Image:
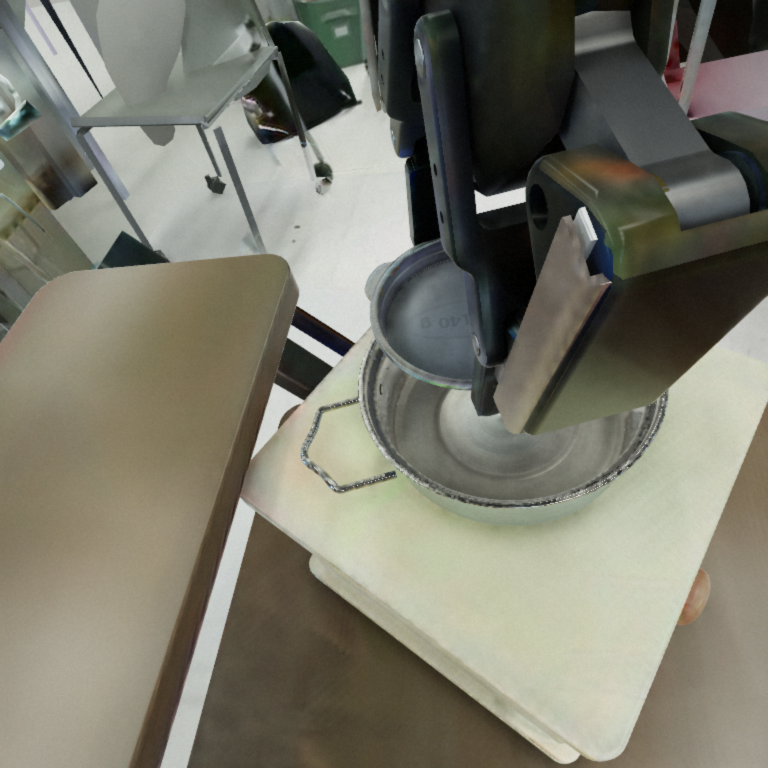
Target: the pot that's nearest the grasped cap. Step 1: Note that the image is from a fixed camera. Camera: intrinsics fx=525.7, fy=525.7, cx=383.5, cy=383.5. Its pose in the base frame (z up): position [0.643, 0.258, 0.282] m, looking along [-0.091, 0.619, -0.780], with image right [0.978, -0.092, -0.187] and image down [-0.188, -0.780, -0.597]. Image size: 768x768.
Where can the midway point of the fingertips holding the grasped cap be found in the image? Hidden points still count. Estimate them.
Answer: (469, 325)
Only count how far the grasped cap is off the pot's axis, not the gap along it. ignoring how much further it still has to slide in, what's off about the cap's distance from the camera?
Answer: it's too far
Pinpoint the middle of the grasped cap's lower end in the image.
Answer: (470, 318)
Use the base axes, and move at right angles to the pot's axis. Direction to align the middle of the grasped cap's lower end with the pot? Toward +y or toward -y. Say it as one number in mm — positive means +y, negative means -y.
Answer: -15.7
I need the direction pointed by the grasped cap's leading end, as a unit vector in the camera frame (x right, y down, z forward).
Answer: [0.14, 0.54, 0.83]
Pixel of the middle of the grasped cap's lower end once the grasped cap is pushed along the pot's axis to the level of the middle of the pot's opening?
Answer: (472, 338)
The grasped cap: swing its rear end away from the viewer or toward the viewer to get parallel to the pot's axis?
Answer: Away
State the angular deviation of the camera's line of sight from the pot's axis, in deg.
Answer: 38
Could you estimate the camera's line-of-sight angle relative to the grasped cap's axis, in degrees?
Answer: 40
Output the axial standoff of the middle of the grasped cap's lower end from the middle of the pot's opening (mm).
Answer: 10.5
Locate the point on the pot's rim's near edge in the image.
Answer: (513, 503)
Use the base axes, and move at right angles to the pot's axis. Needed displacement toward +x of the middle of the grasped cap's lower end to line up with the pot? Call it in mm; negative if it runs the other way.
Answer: 7.4
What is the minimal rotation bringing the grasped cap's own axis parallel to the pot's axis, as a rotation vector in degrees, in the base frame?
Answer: [-5, -2, 0]
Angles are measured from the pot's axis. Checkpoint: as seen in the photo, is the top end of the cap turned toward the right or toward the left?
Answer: right
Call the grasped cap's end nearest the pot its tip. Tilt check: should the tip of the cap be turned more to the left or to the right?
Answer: right
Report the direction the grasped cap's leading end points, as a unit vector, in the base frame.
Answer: [-0.04, 0.08, -1.00]
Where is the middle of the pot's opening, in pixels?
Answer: (503, 368)
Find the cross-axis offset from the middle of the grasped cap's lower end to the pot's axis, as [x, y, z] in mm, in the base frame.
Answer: [7.4, -15.7, 0.0]
